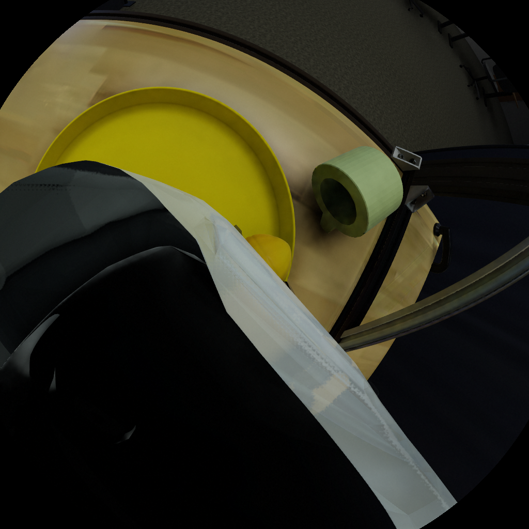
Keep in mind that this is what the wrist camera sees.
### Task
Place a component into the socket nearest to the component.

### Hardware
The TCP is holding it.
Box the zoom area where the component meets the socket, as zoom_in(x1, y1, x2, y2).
zoom_in(230, 130, 410, 310)
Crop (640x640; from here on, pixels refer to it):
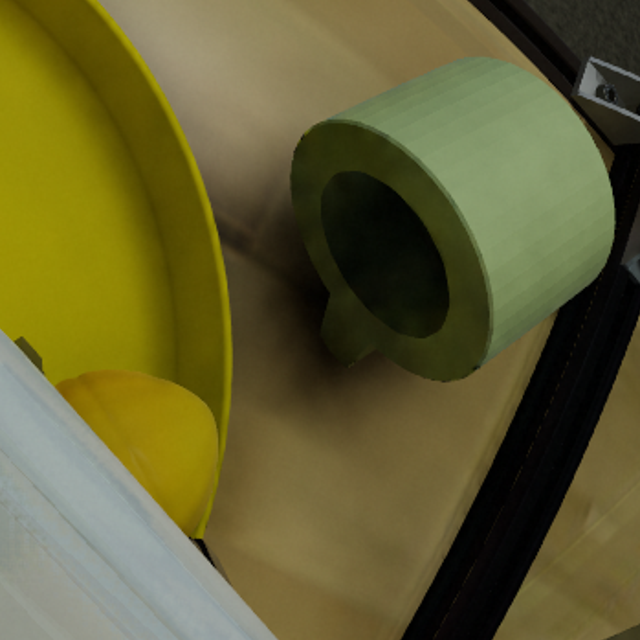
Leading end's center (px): (208, 410)
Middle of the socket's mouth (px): (381, 256)
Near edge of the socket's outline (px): (425, 226)
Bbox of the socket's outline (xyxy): [320, 171, 449, 338]
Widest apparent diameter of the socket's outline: 187 px
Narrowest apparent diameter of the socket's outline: 96 px
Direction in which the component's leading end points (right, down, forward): [0.85, -0.53, 0.03]
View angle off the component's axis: 80°
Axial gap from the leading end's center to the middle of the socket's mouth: 51 mm
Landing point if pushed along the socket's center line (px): (408, 282)

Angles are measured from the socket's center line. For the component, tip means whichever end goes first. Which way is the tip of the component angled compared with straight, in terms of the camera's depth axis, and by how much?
Toward the camera, 4°

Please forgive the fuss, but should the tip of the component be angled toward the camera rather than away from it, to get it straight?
No

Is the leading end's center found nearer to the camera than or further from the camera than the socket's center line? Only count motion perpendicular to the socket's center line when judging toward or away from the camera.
Nearer

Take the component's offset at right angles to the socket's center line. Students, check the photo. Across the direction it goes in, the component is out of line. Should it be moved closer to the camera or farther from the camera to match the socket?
Farther
